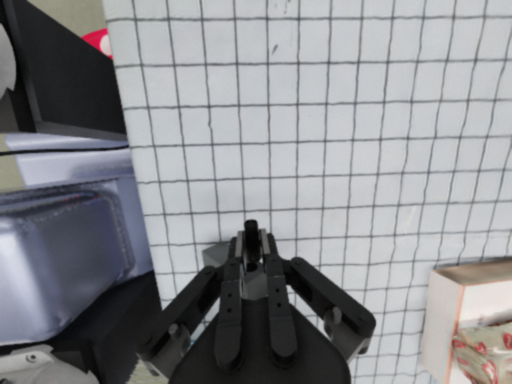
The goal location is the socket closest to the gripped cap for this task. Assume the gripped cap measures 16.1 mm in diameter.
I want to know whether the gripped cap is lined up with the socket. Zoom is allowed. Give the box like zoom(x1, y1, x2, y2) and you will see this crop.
zoom(190, 190, 290, 290)
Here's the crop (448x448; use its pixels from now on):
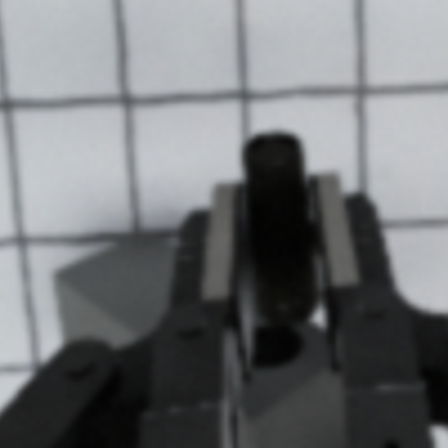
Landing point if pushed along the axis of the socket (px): x=294, y=361
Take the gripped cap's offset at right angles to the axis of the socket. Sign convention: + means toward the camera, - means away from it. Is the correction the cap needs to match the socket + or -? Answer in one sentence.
The correction is -.
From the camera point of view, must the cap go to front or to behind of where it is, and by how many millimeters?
To behind, 7 mm
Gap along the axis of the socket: 16 mm
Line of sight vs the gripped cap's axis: 48°
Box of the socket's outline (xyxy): [232, 324, 303, 369]
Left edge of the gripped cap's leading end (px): x=255, y=306
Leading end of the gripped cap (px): x=288, y=302
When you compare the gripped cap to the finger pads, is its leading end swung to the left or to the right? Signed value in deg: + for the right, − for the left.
0
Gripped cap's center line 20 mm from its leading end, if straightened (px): x=282, y=225
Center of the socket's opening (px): x=268, y=345
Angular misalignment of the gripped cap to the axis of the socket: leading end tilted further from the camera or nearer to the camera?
Further
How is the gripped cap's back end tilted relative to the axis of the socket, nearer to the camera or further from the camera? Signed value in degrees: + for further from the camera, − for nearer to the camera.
-10
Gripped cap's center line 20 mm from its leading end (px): x=281, y=234
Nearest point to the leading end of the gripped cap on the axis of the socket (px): x=262, y=288
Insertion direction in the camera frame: [0.08, 0.97, 0.21]
